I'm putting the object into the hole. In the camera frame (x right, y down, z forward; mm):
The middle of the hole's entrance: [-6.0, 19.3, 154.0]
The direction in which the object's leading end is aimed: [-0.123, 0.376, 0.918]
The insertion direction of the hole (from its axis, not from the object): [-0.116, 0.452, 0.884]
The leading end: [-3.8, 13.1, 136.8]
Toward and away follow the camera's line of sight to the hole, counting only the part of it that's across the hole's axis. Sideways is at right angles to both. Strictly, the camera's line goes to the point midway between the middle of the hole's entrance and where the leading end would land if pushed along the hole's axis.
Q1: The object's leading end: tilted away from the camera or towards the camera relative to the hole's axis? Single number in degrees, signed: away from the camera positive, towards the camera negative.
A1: 5
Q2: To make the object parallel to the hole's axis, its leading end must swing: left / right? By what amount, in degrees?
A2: 1 degree right
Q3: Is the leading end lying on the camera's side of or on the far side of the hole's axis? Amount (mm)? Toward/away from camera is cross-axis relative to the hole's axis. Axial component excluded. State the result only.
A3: 2.3 mm to the camera's side
